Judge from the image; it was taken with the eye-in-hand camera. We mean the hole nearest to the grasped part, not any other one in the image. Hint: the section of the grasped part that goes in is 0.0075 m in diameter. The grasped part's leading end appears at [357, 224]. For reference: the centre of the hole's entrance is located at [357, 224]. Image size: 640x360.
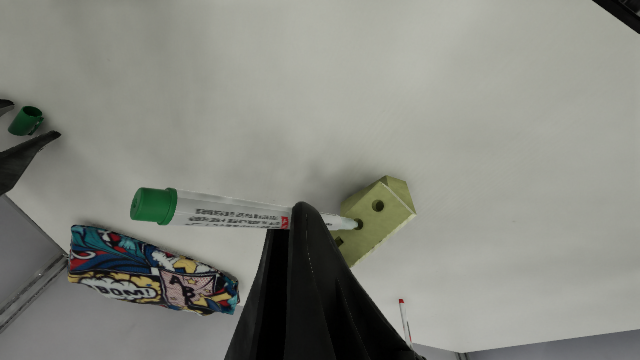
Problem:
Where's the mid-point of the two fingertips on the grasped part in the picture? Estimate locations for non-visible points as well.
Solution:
[306, 219]

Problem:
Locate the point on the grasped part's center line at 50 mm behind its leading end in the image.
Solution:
[320, 221]

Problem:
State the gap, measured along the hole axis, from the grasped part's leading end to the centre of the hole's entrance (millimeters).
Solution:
1 mm

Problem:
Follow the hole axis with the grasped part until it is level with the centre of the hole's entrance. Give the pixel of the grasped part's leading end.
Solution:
[358, 224]

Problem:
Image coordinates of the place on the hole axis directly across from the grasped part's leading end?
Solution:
[357, 224]

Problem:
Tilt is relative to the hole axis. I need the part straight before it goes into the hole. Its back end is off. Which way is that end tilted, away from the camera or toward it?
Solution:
Away from the camera.

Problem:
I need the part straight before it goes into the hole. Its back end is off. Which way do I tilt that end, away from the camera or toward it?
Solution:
Toward the camera.
